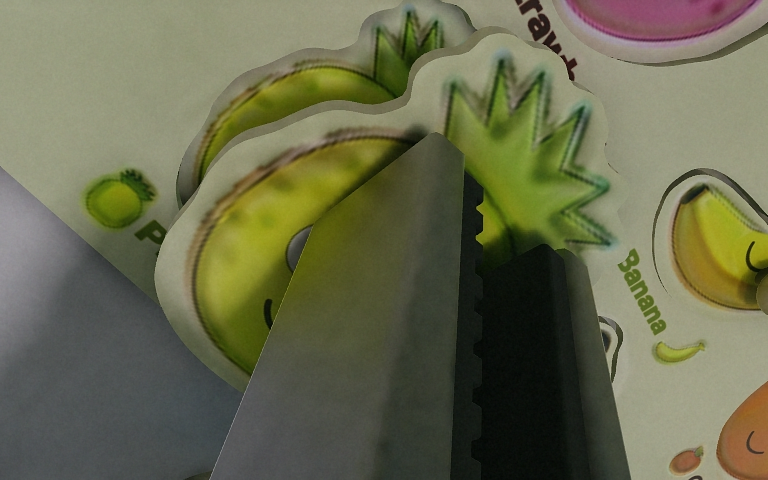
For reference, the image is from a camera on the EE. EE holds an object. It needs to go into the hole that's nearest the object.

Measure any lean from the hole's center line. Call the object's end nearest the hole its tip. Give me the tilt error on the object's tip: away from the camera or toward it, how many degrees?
Toward the camera, 3.0°

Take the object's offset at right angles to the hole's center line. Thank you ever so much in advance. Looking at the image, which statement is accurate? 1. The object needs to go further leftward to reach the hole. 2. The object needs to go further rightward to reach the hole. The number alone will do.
1

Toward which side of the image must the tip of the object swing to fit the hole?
Left

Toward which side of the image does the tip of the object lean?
Right
